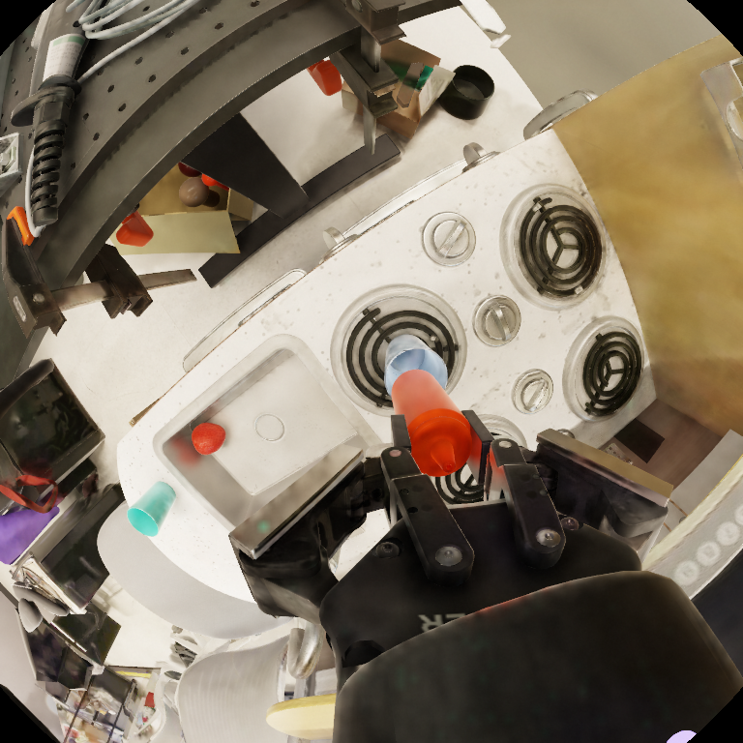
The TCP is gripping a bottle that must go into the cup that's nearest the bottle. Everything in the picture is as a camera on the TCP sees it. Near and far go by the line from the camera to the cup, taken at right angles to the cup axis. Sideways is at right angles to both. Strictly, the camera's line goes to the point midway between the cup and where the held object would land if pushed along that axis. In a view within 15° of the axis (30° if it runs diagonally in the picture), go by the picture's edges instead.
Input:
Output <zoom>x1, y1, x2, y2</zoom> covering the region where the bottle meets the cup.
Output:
<zoom>270, 320, 510, 560</zoom>
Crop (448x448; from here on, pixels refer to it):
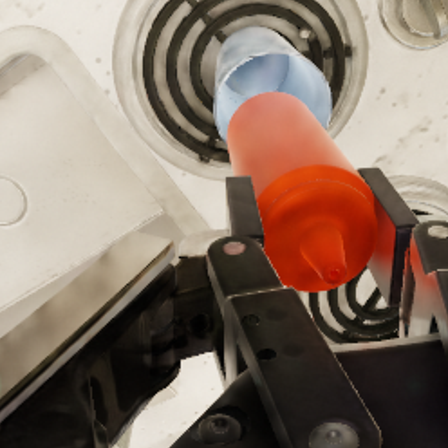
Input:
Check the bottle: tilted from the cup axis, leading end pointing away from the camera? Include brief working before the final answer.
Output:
If it were straight, the bottle would be seen about 24° from end-on
It's seen about 19° from end-on
Its back end leans 24 - 19 = 5° toward the camera, so its leading end points away from the camera
Final answer: yes
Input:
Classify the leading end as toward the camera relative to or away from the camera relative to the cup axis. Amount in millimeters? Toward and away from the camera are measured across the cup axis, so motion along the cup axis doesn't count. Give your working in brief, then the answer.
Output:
Leading end at (271, 134), cup at (273, 109)
Gap along the axis ≈ 21.5 mm
Pushed straight in, it lands at (262, 115)
Its miss has a component of 0.5 px away from the camera
Scale that way ≈ 2.33 px/mm
Offset = 0.5 / 2.33 = 0.2 mm
Final answer: away, 0.2 mm
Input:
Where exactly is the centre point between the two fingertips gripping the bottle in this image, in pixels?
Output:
(302, 197)
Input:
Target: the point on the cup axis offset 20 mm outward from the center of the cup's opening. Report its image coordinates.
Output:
(282, 127)
